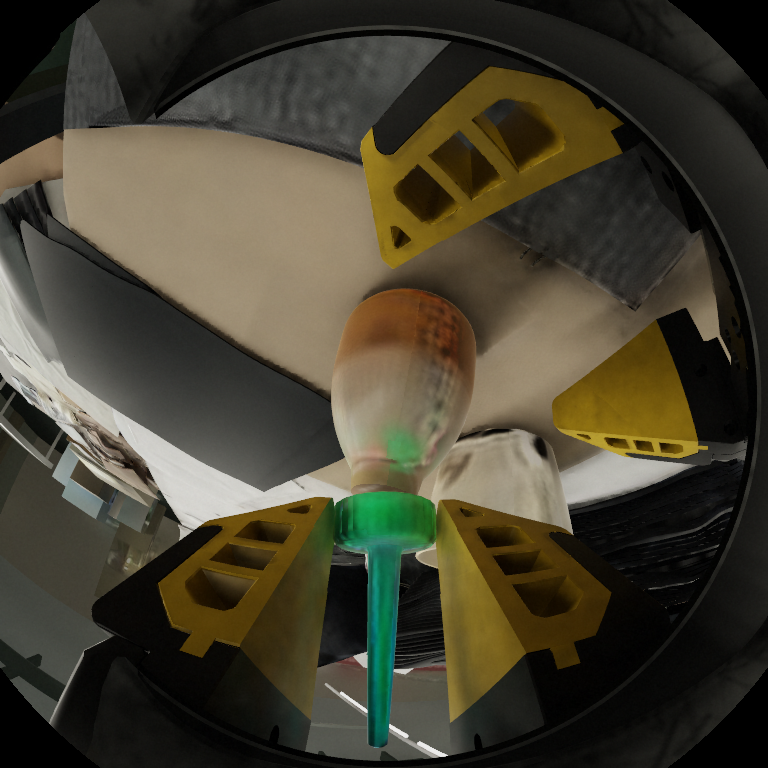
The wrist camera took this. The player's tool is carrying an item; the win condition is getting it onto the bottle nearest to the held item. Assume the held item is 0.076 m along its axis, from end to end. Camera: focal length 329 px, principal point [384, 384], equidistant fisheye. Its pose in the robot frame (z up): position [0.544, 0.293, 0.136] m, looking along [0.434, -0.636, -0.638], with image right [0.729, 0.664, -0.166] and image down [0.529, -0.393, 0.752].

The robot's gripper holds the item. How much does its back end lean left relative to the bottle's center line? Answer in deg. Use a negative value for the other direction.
-10

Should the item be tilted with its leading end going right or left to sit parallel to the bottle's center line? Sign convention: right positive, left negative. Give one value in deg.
10

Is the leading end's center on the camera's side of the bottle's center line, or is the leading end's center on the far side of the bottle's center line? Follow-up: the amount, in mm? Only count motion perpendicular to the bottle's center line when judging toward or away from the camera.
15.5 mm to the camera's side

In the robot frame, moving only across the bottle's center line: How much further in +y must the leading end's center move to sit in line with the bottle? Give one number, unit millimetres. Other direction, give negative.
-12.9

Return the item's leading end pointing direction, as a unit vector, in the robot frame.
[-0.12, -0.12, -0.99]

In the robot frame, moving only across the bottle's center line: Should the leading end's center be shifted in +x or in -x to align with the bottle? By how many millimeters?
8.6 mm +x

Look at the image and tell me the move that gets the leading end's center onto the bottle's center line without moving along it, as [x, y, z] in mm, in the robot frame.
[8.6, -12.9, 0.0]

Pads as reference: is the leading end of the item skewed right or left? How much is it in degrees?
1° left

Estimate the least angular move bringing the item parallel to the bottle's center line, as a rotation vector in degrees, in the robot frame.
[7, -7, 0]

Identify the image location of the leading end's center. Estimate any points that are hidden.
[384, 508]

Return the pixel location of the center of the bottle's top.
[382, 497]

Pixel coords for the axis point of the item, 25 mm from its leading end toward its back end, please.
[385, 586]

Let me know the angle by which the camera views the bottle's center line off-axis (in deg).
70

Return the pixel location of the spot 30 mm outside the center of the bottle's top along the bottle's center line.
[367, 576]

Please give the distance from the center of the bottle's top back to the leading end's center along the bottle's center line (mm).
9.4

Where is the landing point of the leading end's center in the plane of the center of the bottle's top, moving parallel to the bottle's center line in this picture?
[389, 482]

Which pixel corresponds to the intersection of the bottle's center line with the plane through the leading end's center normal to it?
[378, 521]

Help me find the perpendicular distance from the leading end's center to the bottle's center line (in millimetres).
15.5
